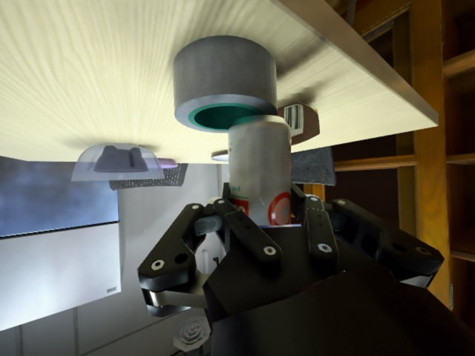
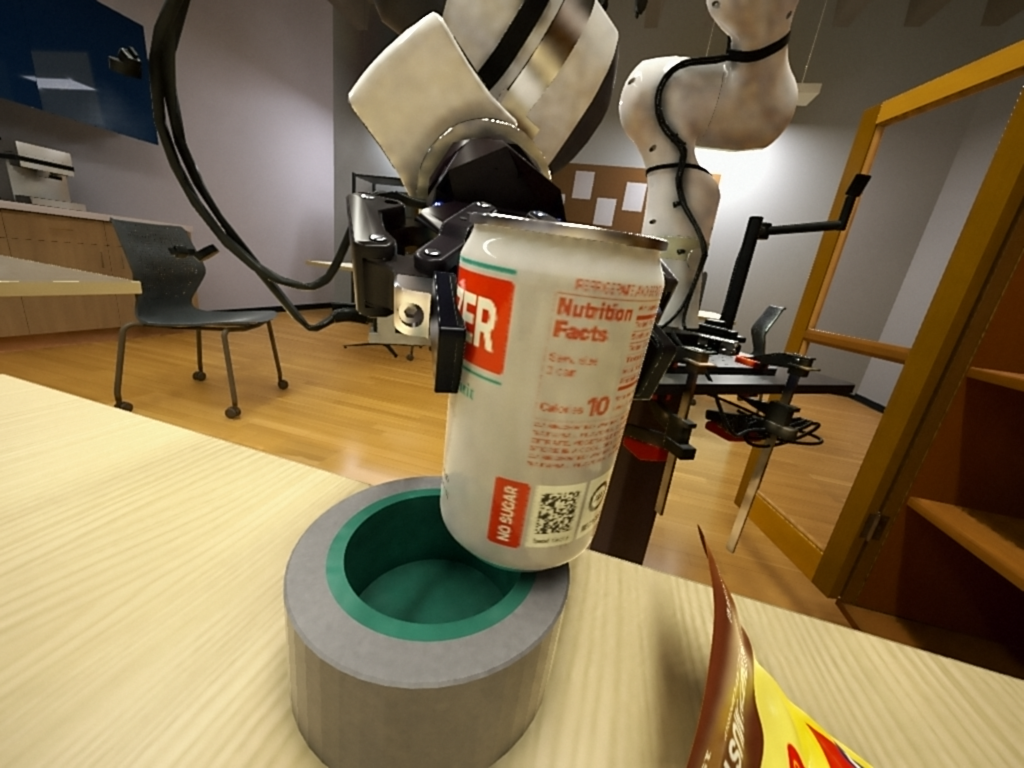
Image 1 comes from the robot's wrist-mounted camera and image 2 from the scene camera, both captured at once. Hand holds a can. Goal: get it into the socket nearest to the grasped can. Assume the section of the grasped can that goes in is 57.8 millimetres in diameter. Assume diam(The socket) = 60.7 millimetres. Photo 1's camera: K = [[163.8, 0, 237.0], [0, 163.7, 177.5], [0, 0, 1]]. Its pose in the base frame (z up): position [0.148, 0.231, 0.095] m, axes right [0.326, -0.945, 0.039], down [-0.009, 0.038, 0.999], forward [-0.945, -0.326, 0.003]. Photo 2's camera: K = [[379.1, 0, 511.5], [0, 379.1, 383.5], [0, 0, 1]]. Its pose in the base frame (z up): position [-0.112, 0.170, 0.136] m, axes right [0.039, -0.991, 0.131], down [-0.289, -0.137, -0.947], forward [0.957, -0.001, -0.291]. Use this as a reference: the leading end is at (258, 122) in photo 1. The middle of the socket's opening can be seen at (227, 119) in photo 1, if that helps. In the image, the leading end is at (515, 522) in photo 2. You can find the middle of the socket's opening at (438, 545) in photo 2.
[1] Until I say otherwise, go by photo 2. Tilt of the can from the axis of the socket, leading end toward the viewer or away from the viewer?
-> away
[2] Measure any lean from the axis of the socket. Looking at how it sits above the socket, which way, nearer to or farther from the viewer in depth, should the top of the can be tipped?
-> Away from the viewer
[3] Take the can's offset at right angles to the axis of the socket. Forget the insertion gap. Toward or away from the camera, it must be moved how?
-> Toward the camera
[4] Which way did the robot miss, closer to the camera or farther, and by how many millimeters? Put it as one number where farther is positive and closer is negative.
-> +11.9 mm
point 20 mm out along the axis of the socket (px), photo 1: (227, 141)
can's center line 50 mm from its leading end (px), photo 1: (259, 175)
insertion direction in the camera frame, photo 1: [-0.04, -1.00, 0.00]
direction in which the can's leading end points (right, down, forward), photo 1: [-0.02, -1.00, -0.08]
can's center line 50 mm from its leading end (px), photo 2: (536, 404)
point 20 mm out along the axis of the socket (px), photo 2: (442, 496)
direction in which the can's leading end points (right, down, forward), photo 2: [-0.13, 0.92, 0.37]
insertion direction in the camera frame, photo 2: [-0.13, 0.95, 0.29]
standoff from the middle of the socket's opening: 4.3 mm
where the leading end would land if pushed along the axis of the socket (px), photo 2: (514, 531)
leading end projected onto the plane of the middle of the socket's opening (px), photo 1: (258, 117)
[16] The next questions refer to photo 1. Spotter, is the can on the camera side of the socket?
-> Yes
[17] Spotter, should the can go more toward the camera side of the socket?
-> No
